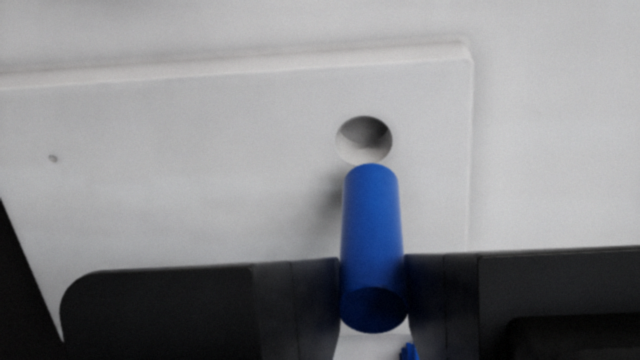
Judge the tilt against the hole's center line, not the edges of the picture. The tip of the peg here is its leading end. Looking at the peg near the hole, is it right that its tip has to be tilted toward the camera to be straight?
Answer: No
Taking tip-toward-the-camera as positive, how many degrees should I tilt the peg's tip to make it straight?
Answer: -1.8 degrees
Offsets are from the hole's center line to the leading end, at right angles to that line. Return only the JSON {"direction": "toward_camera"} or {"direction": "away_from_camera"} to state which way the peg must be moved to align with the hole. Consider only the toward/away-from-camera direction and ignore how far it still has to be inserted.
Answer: {"direction": "toward_camera"}
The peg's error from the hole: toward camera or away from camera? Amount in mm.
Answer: Away from camera, 8.7 mm.
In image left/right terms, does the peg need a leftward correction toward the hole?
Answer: Yes
